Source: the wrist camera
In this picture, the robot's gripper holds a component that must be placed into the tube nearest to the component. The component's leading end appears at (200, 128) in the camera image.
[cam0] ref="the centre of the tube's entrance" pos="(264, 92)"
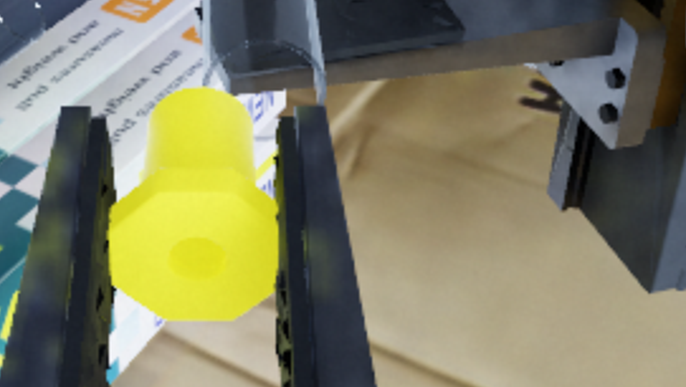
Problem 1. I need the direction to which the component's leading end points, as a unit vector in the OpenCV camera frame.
[0.02, -0.55, 0.83]
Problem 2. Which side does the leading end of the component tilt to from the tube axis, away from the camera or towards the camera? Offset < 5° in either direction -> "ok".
ok
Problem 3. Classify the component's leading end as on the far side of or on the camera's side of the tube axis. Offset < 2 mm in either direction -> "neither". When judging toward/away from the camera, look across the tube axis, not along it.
far side
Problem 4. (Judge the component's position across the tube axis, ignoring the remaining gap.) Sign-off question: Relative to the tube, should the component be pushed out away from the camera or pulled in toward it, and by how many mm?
In toward the camera, 4.1 mm
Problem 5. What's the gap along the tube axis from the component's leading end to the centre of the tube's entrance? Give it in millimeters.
3.3 mm
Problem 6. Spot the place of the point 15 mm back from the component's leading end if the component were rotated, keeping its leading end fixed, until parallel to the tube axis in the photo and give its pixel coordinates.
(199, 191)
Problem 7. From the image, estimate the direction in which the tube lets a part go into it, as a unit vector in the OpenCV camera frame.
[0.02, -0.53, 0.84]
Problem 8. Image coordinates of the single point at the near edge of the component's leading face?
(198, 85)
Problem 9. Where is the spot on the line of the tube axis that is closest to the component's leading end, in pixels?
(265, 104)
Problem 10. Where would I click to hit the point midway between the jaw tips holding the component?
(194, 174)
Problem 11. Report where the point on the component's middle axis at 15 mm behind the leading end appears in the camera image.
(198, 193)
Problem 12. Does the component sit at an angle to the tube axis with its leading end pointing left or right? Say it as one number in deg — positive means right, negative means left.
0.4
